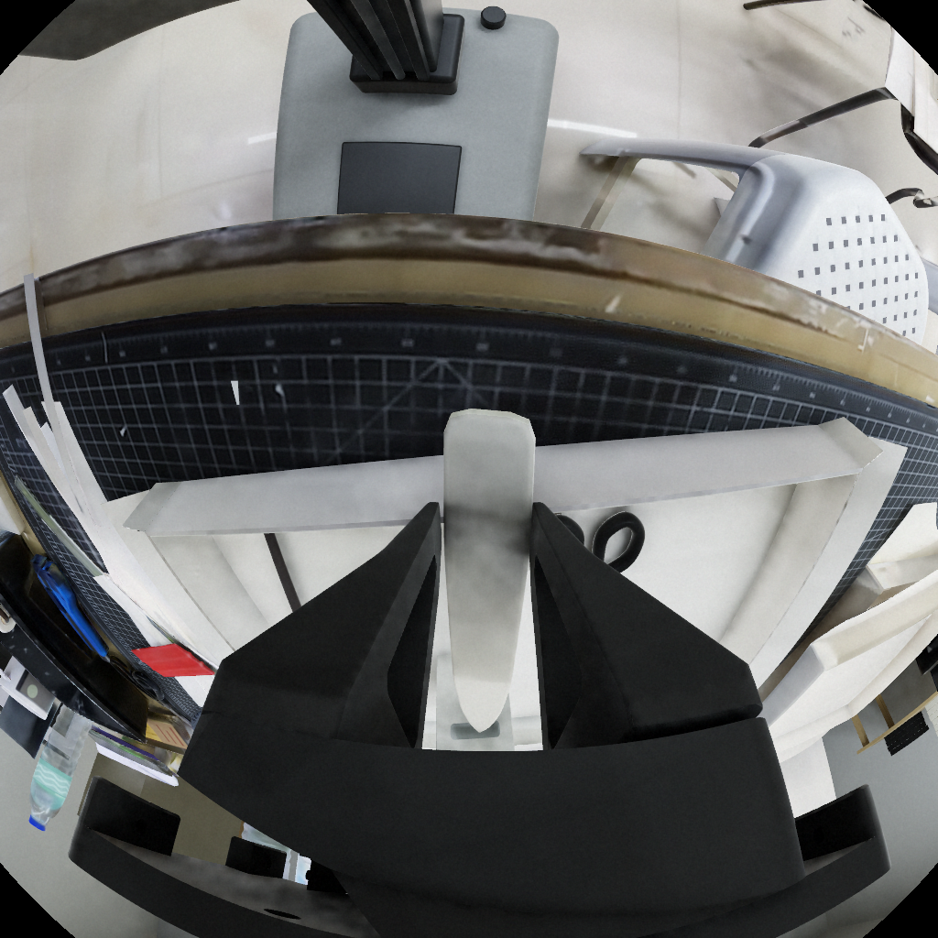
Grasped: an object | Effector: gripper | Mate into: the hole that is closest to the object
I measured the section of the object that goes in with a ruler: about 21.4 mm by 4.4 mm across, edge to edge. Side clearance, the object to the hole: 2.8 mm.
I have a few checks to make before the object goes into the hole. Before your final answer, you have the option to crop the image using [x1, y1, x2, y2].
[430, 660, 530, 760]
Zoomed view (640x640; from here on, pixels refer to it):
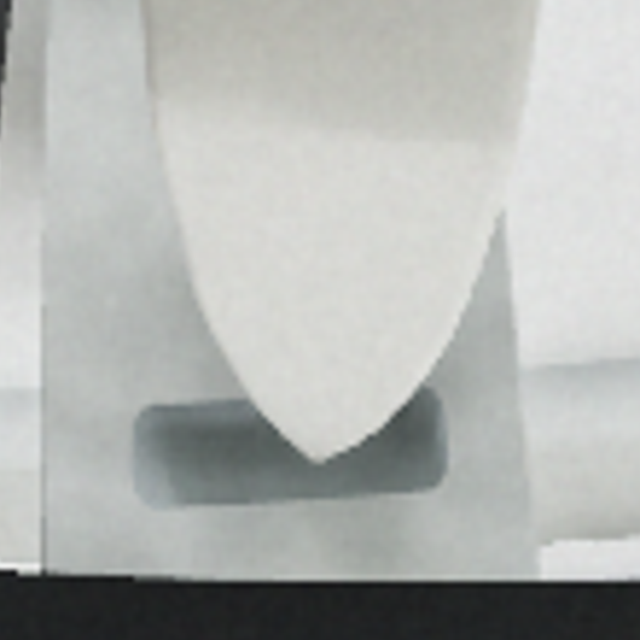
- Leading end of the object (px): [319, 444]
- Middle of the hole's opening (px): [288, 448]
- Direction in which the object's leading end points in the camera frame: [0.00, 0.83, 0.55]
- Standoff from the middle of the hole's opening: 0 mm
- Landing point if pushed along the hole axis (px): [319, 444]
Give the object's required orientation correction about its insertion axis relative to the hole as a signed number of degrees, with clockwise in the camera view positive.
-14°
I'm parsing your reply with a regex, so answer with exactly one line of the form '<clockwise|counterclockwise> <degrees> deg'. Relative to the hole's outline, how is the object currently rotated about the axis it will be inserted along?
clockwise 14 deg
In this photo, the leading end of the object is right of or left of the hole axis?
Right
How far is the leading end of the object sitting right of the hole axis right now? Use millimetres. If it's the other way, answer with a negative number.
3
